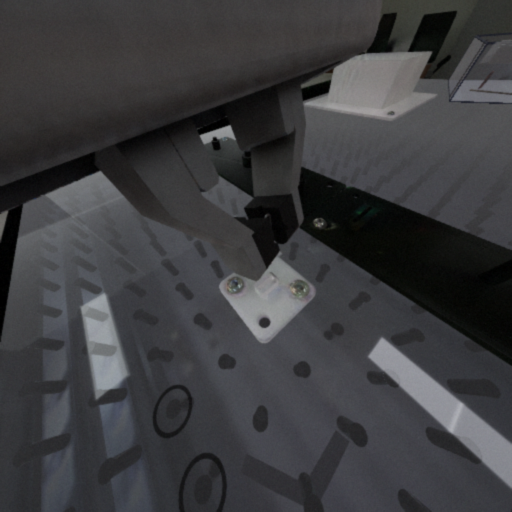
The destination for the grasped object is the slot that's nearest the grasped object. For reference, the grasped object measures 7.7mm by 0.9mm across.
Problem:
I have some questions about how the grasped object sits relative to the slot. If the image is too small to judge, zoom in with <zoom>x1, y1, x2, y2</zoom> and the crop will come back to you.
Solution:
<zoom>220, 210, 320, 310</zoom>
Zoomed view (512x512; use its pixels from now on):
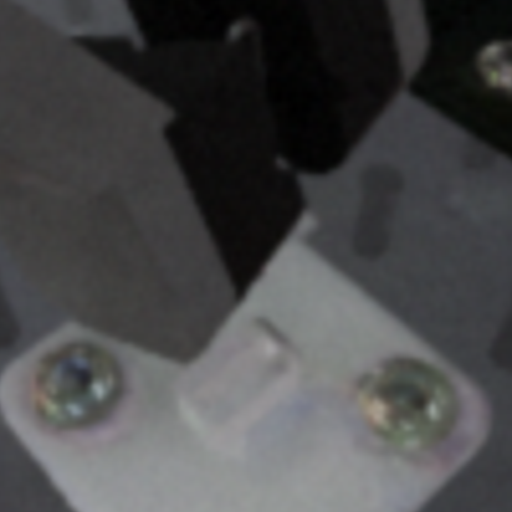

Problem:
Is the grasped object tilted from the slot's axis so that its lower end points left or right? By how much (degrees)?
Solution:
0°

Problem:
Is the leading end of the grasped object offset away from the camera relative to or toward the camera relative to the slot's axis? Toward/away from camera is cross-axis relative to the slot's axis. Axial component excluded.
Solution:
Away

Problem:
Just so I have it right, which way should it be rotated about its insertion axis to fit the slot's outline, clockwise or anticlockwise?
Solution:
Clockwise

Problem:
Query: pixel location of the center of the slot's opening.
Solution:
[237, 369]

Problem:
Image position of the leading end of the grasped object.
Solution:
[244, 294]

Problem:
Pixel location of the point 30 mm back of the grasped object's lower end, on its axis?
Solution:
[240, 73]

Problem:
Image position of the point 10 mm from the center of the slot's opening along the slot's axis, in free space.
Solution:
[235, 318]

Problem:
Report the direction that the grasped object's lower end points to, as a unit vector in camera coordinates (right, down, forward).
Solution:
[0.07, 0.60, 0.80]

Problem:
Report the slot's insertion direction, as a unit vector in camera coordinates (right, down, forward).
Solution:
[0.07, 0.59, 0.80]

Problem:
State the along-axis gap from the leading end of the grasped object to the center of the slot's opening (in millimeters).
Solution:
3.7 mm

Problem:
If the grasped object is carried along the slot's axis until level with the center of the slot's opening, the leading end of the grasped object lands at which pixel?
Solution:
[244, 313]

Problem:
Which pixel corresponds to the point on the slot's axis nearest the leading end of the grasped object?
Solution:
[236, 351]
